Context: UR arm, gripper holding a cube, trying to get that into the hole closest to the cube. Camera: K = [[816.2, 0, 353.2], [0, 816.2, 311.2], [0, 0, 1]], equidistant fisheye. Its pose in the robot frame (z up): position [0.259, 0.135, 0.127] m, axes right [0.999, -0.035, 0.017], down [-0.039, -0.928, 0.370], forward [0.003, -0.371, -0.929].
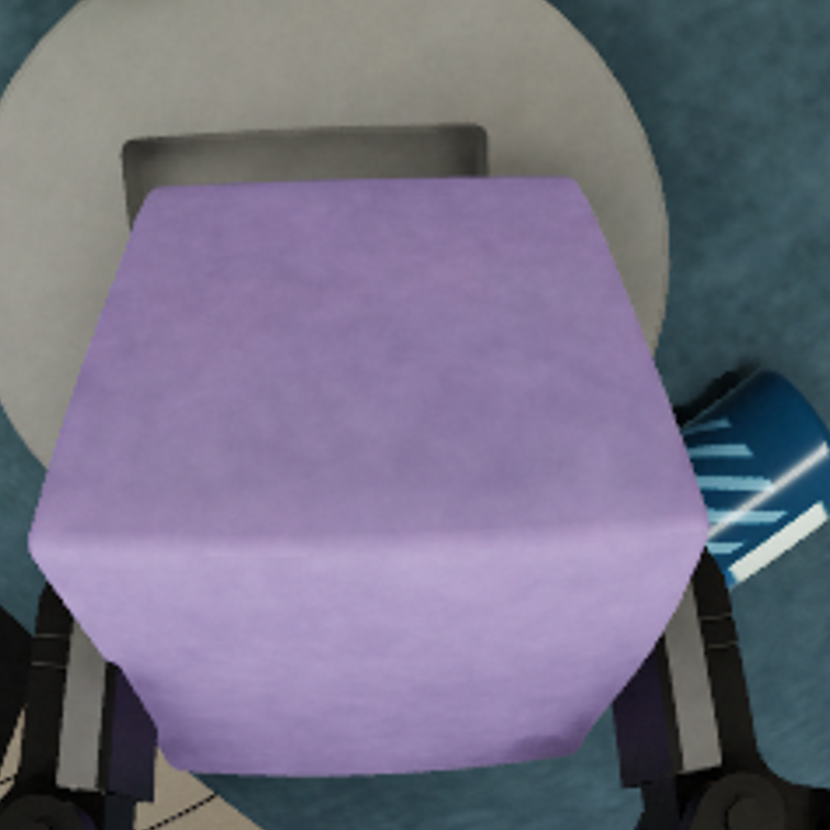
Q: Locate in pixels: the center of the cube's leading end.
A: (366,338)
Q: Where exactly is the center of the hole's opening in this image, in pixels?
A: (311,304)
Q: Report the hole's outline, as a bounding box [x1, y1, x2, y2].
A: [119, 122, 488, 459]
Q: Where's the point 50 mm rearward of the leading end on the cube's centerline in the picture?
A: (373,570)
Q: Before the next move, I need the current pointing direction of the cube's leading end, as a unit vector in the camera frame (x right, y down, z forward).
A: [-0.01, -0.64, 0.77]
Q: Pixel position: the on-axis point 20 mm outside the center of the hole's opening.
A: (308,343)
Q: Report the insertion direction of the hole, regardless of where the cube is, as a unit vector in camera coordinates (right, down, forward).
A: [-0.02, -0.37, 0.93]
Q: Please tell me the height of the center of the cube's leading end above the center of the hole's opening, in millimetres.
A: 17.8 mm
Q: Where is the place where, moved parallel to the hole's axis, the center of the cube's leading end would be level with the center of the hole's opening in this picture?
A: (363,303)
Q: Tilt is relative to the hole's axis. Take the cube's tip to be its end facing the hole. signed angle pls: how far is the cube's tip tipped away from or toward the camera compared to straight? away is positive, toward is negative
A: -18°
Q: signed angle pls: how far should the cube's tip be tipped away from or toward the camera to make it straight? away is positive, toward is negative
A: +18°
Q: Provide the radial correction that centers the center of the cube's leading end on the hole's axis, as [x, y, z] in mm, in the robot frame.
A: [-10.7, 0.2, 0.0]
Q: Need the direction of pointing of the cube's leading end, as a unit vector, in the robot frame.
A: [0.02, 0.31, -0.95]
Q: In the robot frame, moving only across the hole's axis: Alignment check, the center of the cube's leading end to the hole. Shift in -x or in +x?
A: -x
